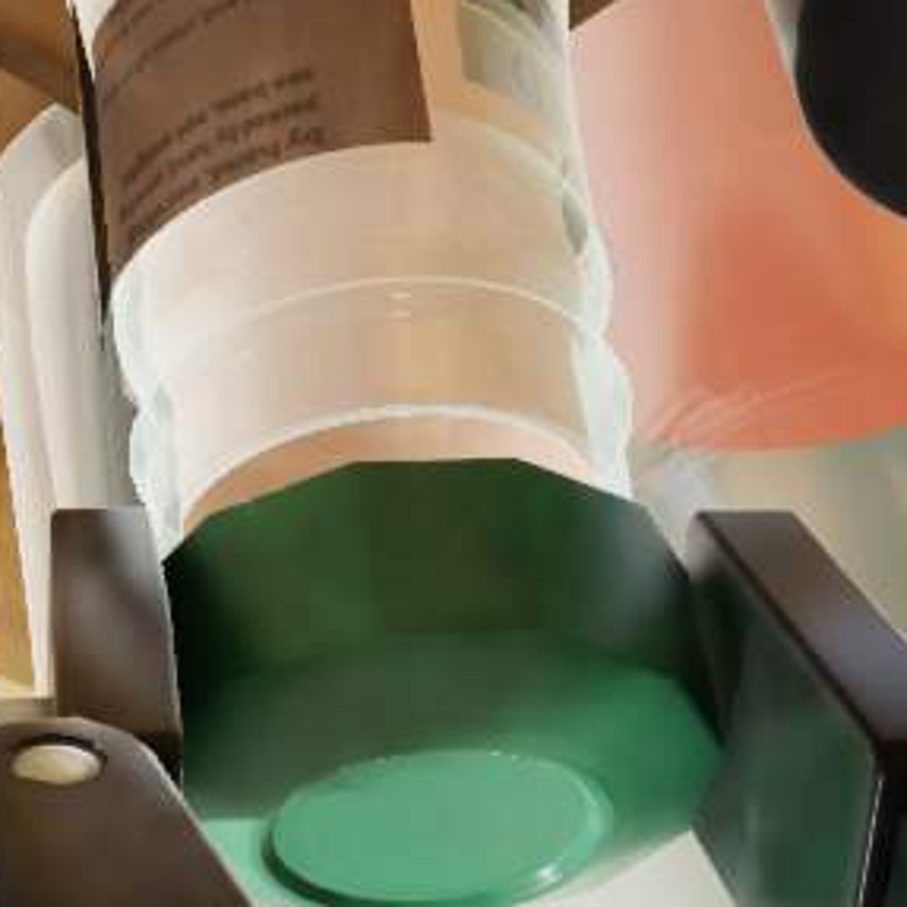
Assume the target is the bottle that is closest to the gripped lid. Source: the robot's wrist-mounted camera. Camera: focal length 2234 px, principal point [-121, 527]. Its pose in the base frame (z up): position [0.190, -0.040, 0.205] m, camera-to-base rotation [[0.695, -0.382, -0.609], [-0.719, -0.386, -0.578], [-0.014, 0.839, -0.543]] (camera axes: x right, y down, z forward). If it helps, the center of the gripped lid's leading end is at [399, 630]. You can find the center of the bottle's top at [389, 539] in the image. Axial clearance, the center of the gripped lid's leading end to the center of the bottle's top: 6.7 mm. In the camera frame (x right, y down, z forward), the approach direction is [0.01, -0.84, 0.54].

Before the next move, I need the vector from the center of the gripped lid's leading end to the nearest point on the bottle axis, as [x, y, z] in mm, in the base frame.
[1.1, 1.6, 0.0]
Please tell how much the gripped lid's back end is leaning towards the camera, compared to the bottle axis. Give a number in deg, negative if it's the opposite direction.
5
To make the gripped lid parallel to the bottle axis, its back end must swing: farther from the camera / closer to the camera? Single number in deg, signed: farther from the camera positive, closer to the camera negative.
5
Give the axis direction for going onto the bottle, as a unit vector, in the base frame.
[0.00, 0.00, -1.00]
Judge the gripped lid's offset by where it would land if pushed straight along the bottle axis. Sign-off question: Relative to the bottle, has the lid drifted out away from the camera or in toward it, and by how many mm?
Out away from the camera, 2.0 mm
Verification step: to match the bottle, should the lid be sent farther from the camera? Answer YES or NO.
NO
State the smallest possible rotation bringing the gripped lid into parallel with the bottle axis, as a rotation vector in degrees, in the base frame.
[4, -3, 0]
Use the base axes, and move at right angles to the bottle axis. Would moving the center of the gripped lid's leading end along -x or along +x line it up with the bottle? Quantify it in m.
+x, 0.0011 m
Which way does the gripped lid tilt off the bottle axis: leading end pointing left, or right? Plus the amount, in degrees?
left, 1 degree
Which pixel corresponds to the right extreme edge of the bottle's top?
[635, 509]
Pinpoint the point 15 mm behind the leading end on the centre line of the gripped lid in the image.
[424, 807]
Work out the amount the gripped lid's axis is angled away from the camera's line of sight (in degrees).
56 degrees
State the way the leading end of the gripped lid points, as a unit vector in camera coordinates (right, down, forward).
[0.02, -0.79, 0.61]
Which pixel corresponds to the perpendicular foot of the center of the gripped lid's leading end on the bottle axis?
[399, 616]
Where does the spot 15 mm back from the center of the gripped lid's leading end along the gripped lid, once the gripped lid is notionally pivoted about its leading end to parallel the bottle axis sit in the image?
[423, 816]
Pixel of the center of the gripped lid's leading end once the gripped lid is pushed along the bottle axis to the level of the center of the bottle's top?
[389, 553]
